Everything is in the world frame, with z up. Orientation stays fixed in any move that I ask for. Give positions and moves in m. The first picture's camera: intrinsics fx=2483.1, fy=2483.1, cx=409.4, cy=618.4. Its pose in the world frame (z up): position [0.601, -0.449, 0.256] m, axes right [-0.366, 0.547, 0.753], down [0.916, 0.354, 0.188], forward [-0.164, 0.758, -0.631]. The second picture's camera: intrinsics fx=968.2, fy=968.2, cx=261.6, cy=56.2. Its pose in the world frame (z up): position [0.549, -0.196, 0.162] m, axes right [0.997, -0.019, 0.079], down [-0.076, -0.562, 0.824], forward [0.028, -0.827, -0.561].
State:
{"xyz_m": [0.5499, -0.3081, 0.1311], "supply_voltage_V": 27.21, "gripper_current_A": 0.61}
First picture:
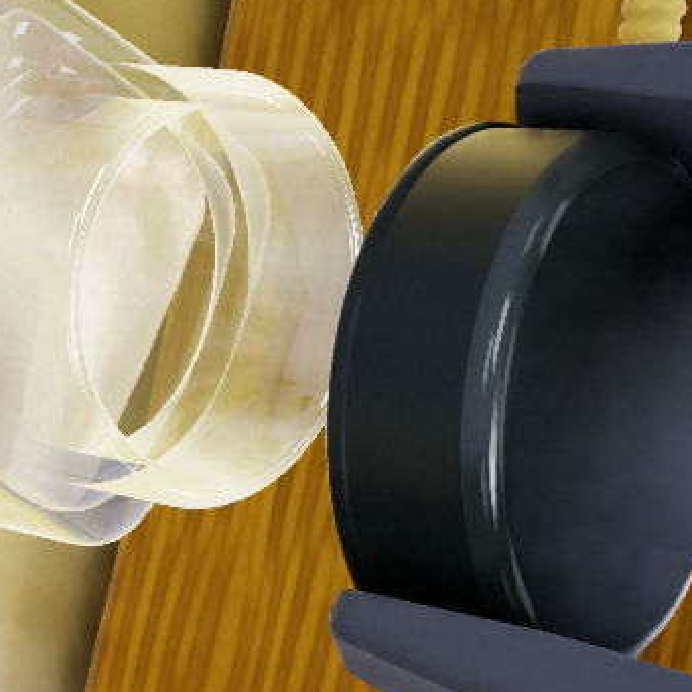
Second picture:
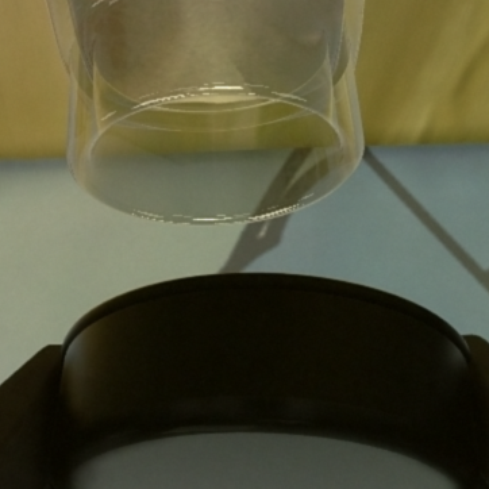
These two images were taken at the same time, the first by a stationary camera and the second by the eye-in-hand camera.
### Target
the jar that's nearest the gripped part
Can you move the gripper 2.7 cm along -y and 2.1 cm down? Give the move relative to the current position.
[0.0000, -0.0270, -0.0210]
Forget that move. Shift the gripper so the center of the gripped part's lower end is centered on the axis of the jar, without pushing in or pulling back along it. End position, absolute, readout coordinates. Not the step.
[0.5460, -0.3122, 0.1311]
